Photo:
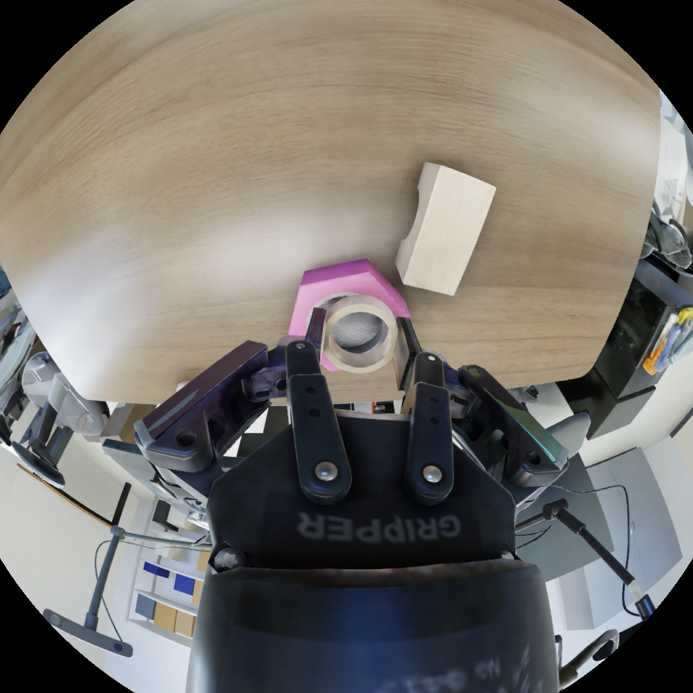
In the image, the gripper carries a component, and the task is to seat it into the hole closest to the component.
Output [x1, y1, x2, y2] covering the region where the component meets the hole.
[270, 220, 440, 390]
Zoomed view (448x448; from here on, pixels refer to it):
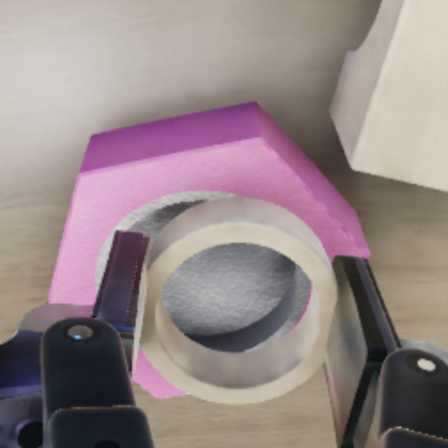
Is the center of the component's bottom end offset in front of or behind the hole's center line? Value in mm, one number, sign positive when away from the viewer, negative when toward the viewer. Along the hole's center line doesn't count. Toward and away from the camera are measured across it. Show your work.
Leading end at (236, 286), hole at (202, 285)
Gap along the axis ≈ 5.2 mm
Pushed straight in, it lands at (235, 272)
Its miss has a component of 12.1 px toward the viewer
Scale that way ≈ 3.7 px/mm
Offset = 12.1 / 3.7 = 3.3 mm
=> -3.3
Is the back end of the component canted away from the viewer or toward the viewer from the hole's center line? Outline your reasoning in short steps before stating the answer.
If it were straight, the component would be seen about 36° from end-on
It's seen about 26° from end-on
Its back end leans 36 - 26 = 10° toward the viewer, so its leading end points away from the viewer
=> Toward
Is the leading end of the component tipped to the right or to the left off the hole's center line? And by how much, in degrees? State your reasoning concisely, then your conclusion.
Leading end at (236, 286)
10 mm back along its center line: (237, 308)
If it were straight, that would be at (237, 315)
The difference has a component of 0.2 px to the left
At about 4.95 px/mm, that's 0.2 / 4.95 = 0.0 mm
Its back end leans asin(0.0 / 10) = 0° that way
=> 0 degrees
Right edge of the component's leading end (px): (331, 285)
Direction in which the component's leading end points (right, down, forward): [0.02, -0.49, 0.87]
